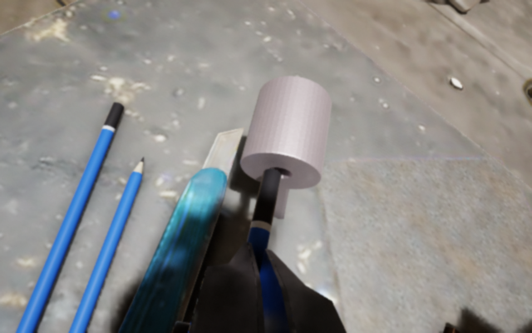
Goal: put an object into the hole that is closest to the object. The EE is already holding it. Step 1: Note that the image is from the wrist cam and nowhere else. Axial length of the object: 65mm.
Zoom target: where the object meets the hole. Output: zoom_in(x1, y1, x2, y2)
zoom_in(190, 100, 340, 250)
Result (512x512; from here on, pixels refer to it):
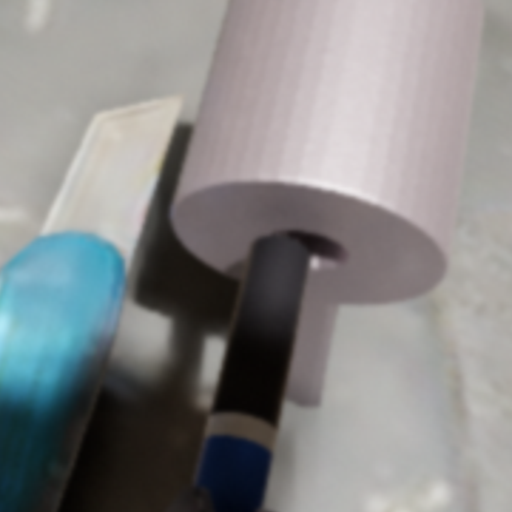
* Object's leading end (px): x=283, y=242
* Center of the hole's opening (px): x=306, y=250
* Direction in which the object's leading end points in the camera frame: [0.20, -0.82, 0.53]
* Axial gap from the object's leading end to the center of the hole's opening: 3 mm
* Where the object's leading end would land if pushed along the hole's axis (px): x=287, y=223
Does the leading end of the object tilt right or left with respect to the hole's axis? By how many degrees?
0 deg
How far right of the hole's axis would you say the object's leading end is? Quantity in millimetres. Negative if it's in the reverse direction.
-3
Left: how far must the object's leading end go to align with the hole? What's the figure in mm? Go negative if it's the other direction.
-3
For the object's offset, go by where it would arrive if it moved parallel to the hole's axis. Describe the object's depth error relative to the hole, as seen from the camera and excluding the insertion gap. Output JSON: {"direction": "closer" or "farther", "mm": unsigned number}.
{"direction": "closer", "mm": 7}
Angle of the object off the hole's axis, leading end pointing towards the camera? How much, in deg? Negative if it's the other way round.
-8
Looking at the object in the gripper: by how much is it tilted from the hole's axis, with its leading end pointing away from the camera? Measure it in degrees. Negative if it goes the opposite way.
8
